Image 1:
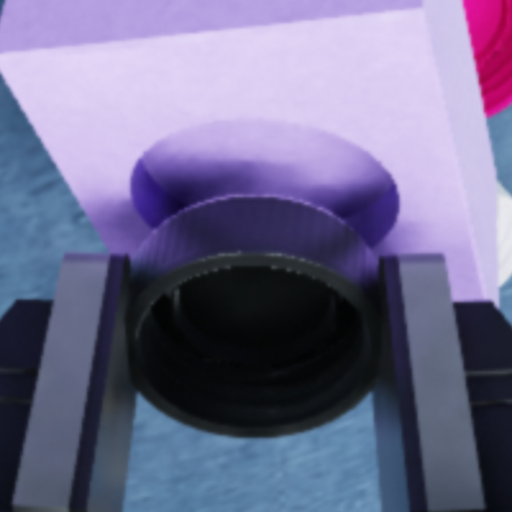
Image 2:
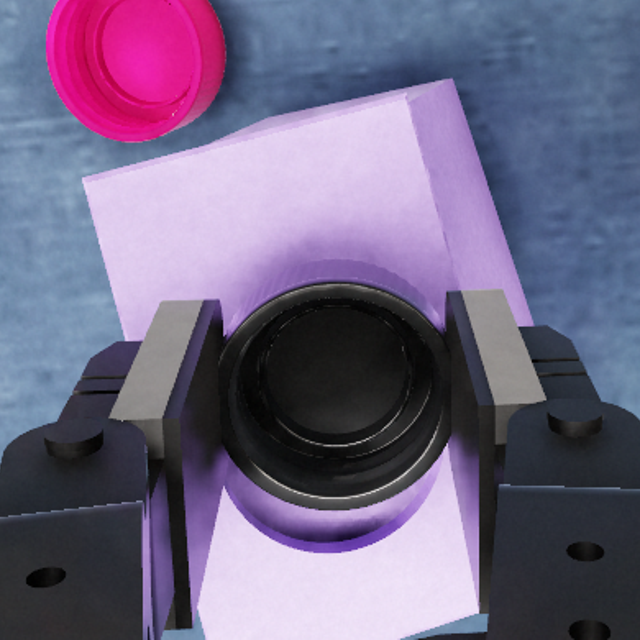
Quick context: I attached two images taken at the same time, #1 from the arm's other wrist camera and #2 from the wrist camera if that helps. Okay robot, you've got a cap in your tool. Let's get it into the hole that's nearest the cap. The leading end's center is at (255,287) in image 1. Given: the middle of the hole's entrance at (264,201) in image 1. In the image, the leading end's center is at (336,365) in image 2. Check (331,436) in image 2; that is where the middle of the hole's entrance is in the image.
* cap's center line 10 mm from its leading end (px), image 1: (253,350)
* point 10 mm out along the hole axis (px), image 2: (336,448)
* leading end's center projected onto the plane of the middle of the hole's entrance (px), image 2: (333,362)
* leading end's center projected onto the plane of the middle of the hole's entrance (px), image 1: (259,247)

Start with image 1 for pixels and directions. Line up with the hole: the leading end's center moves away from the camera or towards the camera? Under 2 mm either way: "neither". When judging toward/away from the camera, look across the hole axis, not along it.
towards

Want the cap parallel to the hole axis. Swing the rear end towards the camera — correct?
no

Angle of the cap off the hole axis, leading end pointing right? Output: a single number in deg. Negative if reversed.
-3
